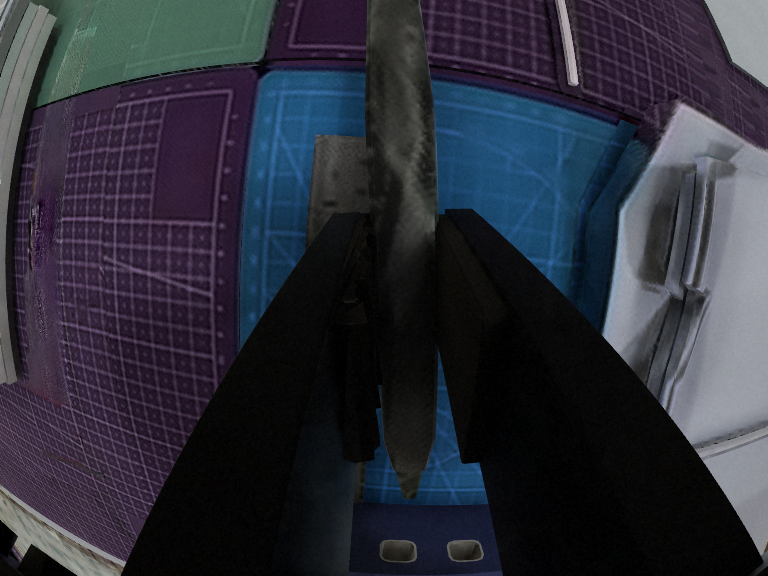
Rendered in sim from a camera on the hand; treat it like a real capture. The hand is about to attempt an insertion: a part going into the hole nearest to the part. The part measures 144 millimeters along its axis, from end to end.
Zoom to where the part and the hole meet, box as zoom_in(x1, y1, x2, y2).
zoom_in(310, 366, 520, 576)
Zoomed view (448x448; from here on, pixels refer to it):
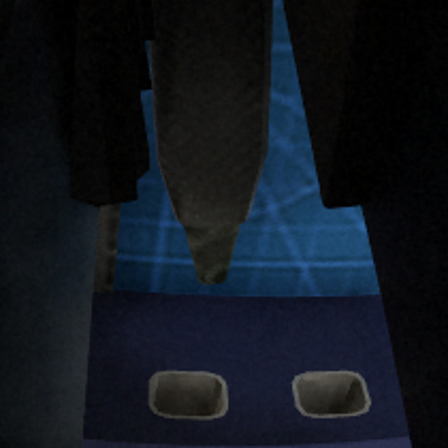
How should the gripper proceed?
Swing the part's back end 6 degrees right and 9 degrees away from the camera, pivoting on its leading end. Shift the part 1.9 mm away from the camera. Then push it straight in.
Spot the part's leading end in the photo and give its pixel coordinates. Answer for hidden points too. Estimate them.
(212, 282)
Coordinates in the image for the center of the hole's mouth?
(188, 394)
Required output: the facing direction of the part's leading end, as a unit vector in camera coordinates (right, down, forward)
[0.05, 0.96, 0.29]
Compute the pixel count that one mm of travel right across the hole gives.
5.7
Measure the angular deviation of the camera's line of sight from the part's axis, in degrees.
38
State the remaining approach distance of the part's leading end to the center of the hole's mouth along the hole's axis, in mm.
31.7 mm
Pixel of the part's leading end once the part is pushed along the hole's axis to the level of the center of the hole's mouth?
(188, 402)
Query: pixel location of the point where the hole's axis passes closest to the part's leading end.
(211, 274)
